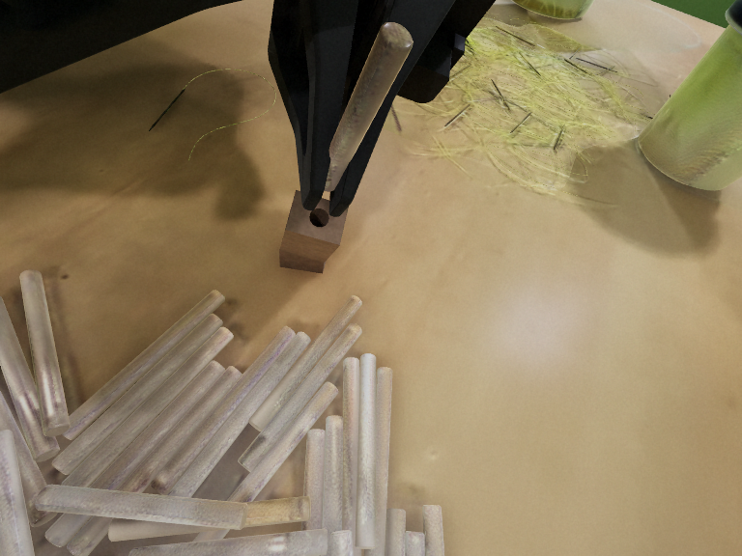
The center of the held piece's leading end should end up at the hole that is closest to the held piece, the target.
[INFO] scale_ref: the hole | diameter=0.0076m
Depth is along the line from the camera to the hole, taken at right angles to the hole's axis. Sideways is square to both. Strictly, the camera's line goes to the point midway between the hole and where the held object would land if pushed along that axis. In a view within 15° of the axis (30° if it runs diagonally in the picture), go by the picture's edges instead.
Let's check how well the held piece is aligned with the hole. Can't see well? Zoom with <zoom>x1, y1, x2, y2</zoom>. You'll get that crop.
<zoom>260, 90, 400, 230</zoom>
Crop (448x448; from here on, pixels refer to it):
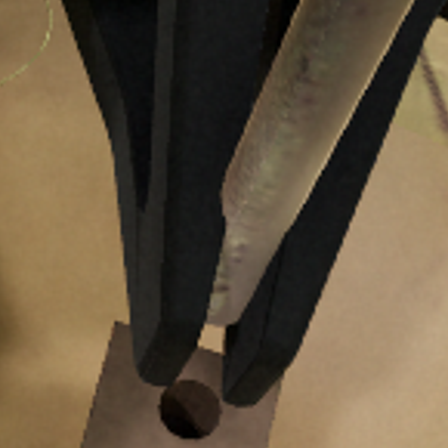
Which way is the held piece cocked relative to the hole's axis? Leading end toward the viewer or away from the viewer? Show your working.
If it were straight, the held piece would be seen about 25° from end-on
It's seen about 35° from end-on
Its rear end leans 35 - 25 = 10° away from the viewer, so its leading end points toward the viewer
Final answer: toward
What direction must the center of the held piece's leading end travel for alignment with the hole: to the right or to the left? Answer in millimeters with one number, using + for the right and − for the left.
3.2
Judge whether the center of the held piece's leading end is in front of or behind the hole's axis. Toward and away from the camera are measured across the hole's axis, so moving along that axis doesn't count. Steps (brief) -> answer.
Leading end at [212, 297], hole at [190, 409]
Gap along the axis ≈ 28.3 mm
Pushed straight in, it lands at [170, 388]
Its miss has a component of 9.4 px away from the viewer
Scale that way ≈ 7.84 px/mm
Offset = 9.4 / 7.84 = 1.2 mm
Final answer: behind
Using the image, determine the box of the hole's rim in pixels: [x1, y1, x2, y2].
[158, 379, 221, 439]
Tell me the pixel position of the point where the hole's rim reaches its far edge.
[203, 382]
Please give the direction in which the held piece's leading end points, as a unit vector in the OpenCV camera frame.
[-0.36, 0.30, 0.89]
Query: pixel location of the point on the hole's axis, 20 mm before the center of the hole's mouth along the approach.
[220, 352]
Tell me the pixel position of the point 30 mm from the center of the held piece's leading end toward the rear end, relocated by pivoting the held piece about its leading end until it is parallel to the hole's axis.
[283, 142]
